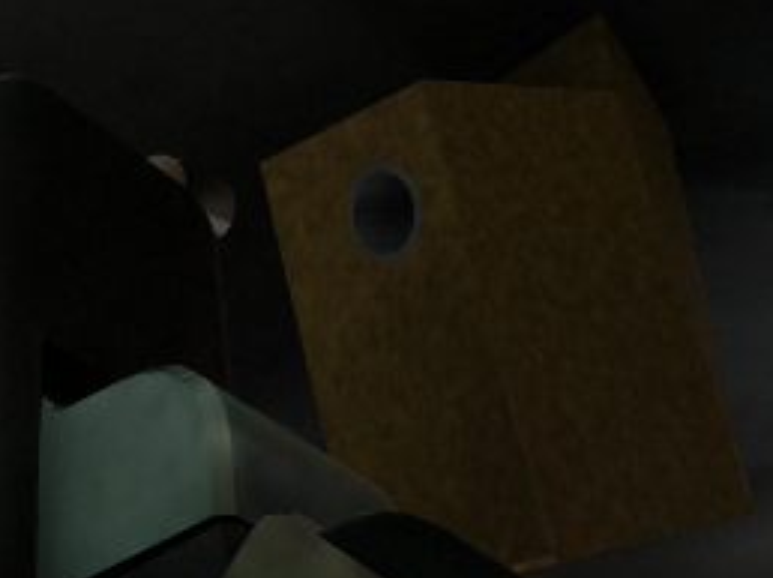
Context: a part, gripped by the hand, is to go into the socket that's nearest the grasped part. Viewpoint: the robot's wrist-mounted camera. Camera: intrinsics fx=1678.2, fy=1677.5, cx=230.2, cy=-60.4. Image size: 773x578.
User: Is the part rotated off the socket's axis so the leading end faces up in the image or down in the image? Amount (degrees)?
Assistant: Down, 13 deg
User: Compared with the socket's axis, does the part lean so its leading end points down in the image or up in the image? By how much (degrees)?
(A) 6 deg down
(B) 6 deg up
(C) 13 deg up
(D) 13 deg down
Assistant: D
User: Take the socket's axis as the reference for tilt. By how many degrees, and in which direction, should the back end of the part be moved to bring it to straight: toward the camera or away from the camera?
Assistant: 14°, away from the camera
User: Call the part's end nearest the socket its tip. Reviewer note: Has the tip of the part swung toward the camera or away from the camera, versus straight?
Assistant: The tip has swung 14° away from the camera.
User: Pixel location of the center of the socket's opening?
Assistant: [383, 212]
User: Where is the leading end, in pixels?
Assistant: [208, 211]
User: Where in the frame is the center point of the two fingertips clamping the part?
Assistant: [65, 181]
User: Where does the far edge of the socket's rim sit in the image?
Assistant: [353, 213]
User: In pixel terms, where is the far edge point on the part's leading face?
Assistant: [179, 209]
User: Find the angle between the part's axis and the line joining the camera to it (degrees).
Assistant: 36 deg
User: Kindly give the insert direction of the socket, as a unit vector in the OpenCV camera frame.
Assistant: [0.74, 0.10, 0.67]
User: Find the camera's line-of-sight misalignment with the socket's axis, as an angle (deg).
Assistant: 42 deg
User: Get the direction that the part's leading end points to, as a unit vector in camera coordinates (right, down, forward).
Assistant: [0.54, 0.34, 0.77]
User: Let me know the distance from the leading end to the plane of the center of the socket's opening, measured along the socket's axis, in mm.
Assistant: 21 mm
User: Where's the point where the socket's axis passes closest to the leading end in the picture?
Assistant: [205, 215]
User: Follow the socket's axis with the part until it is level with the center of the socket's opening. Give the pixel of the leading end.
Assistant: [385, 209]
